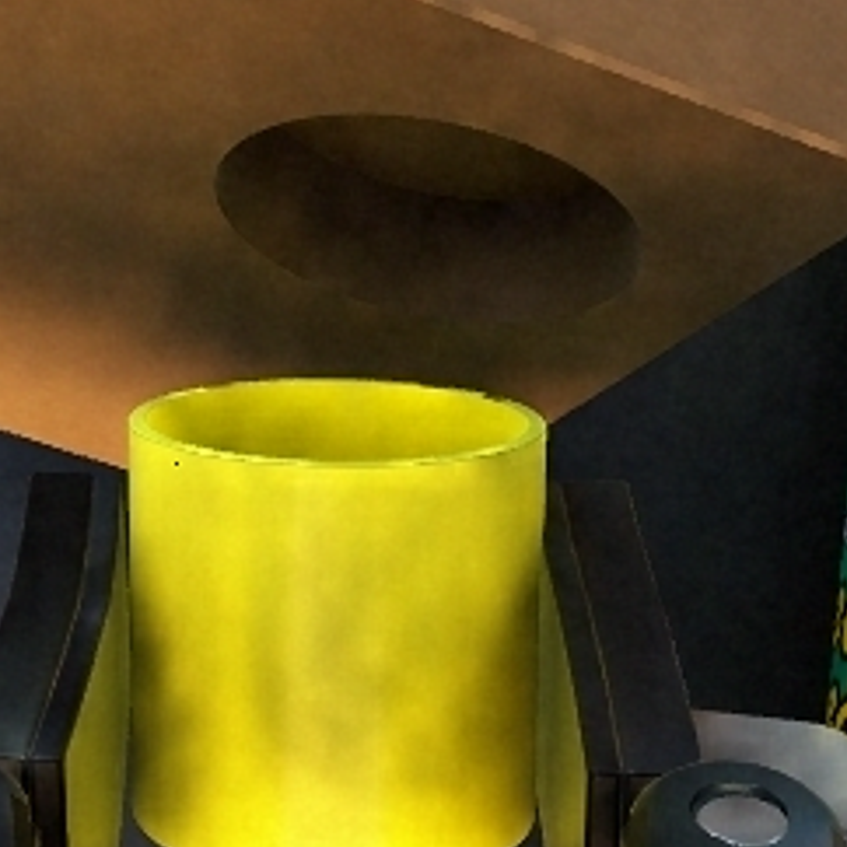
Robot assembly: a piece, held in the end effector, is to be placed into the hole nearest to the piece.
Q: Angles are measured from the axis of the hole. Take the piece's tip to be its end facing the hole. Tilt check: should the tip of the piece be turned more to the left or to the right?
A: right
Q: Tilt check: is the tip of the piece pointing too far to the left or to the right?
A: left
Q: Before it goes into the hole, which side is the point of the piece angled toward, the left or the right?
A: It's angled toward the left.
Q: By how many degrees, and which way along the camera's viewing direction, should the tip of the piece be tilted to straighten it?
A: 34° away from the camera
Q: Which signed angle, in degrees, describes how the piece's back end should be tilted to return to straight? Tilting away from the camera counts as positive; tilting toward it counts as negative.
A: -34°
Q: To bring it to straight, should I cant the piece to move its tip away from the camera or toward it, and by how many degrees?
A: Tip away from the camera, 34°
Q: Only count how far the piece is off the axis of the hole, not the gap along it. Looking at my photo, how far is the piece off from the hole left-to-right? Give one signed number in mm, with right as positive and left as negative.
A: -3.7 mm
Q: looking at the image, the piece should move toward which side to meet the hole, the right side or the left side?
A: the right side
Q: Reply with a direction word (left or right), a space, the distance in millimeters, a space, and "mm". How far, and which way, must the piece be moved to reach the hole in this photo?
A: right 3.7 mm
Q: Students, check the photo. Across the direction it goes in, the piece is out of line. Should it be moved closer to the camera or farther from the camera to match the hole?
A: Farther
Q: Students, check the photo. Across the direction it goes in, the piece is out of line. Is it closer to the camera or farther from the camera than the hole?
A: Closer
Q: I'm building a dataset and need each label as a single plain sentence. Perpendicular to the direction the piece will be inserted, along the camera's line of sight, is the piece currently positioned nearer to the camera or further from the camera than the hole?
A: It is positioned nearer to the camera.
